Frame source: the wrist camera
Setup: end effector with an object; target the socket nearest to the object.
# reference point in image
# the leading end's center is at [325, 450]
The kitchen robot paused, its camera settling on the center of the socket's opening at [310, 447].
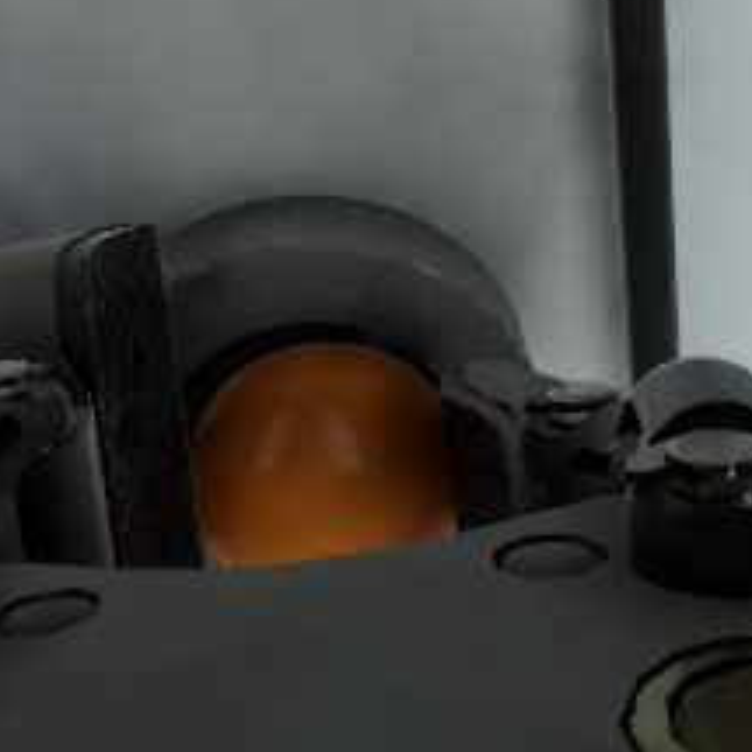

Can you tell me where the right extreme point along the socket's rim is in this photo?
[460, 438]
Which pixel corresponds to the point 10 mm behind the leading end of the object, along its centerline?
[330, 512]
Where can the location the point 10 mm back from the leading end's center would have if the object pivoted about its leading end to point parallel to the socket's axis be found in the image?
[329, 513]
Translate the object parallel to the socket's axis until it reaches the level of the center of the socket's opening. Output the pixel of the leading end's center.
[324, 435]
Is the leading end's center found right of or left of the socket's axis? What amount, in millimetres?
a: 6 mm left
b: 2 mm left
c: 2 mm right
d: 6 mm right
c
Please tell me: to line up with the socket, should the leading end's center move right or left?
Left
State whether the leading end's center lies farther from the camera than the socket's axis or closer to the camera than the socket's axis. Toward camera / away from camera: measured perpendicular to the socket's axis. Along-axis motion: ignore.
Closer
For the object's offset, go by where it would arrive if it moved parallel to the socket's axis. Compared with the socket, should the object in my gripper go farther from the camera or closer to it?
It should go farther from the camera.
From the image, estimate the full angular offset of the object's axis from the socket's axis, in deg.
1
